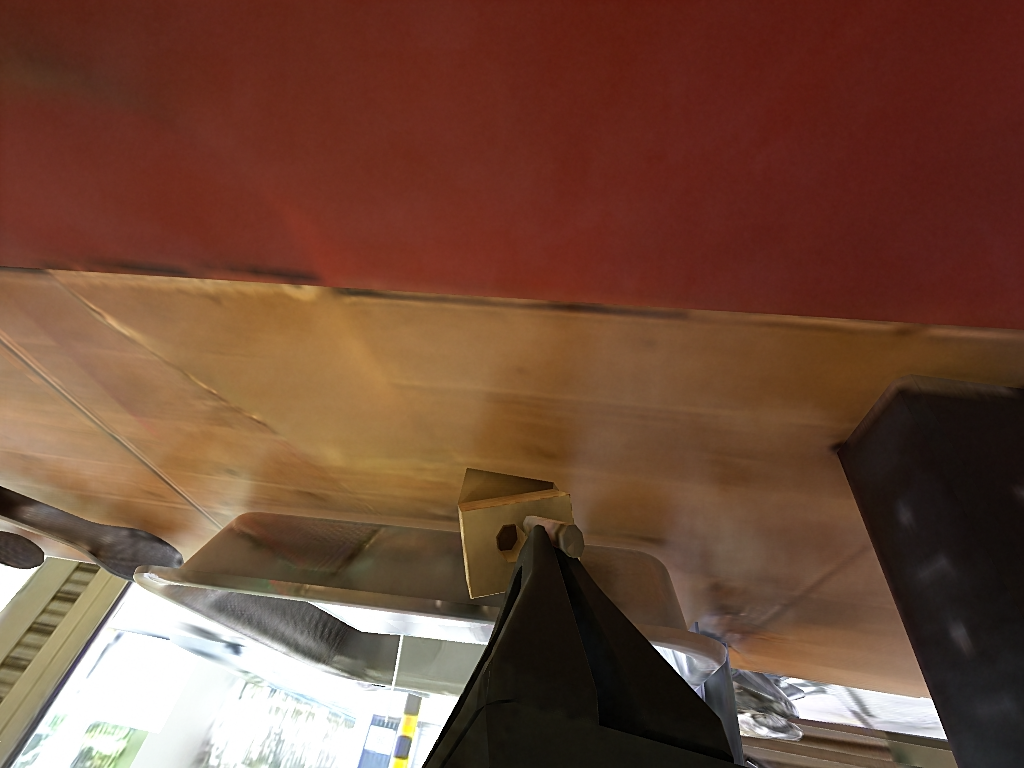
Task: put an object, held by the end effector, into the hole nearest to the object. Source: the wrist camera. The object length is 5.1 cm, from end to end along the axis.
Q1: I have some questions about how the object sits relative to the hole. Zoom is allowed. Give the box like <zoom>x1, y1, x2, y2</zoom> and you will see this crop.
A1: <zoom>450, 460, 590, 600</zoom>
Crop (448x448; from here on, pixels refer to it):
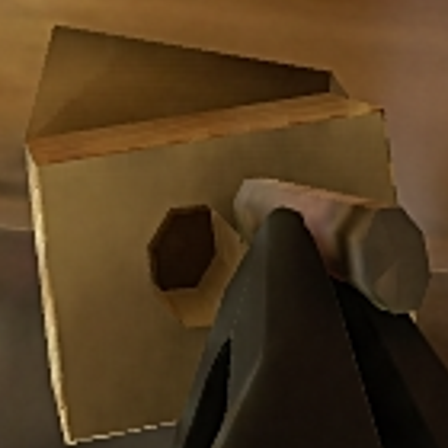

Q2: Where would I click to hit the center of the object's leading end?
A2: (257, 215)

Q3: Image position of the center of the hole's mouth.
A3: (197, 265)

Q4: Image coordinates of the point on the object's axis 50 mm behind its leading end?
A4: (398, 259)

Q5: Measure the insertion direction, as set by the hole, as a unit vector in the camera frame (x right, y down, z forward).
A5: [-0.16, 0.16, 0.97]

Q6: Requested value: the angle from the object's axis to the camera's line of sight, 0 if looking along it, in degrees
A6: 15°

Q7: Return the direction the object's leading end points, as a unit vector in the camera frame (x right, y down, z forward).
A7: [-0.22, 0.22, 0.95]

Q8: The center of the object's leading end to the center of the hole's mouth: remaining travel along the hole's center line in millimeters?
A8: Can't tell exactly from nearly end-on: about 3 to 23 mm. A side view would help.

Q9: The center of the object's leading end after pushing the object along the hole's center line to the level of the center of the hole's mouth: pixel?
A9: (249, 209)

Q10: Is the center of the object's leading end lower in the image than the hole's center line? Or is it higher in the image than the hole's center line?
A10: Higher

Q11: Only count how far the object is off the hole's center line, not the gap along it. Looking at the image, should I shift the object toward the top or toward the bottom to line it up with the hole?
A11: Shift it toward the bottom of the image.

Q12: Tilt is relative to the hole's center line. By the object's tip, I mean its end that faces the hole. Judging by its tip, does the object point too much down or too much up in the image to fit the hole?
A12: down

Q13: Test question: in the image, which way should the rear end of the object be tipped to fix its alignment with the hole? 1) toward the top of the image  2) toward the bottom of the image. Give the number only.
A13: 2

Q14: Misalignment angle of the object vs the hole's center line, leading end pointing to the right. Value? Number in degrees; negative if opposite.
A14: -3

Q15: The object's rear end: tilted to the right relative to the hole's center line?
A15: Yes

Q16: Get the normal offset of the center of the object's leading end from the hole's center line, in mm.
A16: 10 mm
